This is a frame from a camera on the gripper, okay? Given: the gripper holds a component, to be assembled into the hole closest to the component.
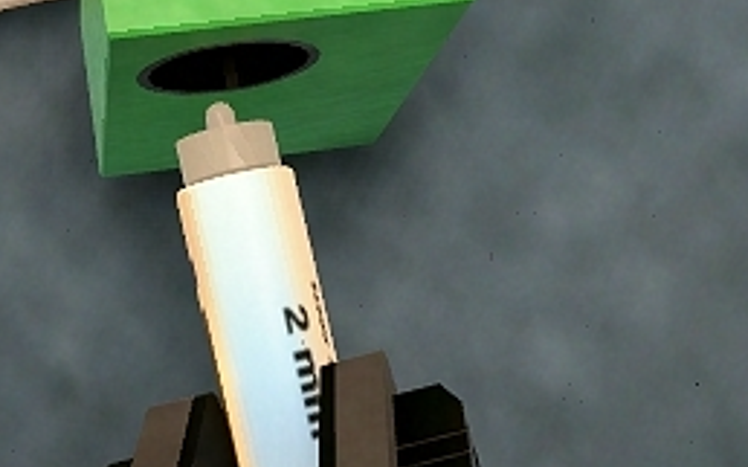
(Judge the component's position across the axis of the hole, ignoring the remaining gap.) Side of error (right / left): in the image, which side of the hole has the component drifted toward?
Left

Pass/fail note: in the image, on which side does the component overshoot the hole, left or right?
Left

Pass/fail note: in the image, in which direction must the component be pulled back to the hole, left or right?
Right

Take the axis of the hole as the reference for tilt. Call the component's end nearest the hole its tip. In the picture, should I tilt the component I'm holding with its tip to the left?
No

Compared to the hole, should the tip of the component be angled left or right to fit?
Right.

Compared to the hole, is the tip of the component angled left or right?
Left.

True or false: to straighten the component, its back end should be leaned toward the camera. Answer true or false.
true

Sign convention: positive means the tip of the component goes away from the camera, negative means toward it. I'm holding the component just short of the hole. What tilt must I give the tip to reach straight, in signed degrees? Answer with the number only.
5

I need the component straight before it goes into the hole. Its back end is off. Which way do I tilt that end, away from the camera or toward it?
Toward the camera.
